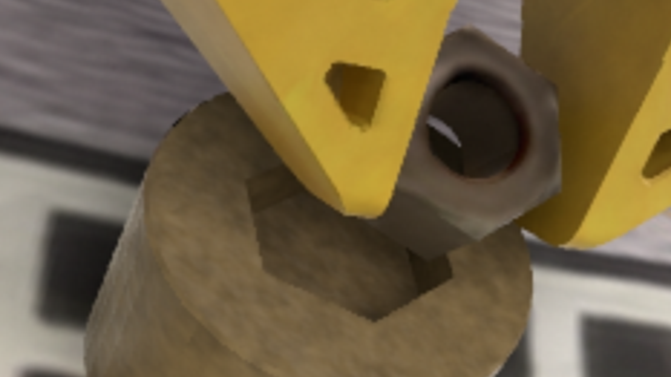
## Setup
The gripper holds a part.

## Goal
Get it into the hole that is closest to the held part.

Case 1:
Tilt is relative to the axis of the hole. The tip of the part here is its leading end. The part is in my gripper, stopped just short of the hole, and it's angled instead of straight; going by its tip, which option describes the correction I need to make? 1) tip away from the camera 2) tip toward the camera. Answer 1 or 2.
2
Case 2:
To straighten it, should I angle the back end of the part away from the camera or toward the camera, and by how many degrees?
Away from the camera, 23 degrees
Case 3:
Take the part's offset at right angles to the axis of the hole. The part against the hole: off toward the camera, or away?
away
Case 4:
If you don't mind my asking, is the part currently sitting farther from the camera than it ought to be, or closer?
farther
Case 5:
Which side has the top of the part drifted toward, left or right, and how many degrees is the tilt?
Right, 14°
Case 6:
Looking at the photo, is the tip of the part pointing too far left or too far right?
It's pointing too far left.
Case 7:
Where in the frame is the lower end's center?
(420, 159)
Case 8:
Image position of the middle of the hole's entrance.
(351, 229)
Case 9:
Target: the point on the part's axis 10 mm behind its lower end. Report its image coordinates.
(464, 135)
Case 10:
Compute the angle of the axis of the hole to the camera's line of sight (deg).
44 degrees
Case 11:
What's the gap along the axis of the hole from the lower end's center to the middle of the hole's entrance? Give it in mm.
5.1 mm
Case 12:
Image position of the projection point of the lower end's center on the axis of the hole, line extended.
(369, 197)
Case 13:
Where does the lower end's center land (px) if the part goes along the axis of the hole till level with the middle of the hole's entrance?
(402, 190)
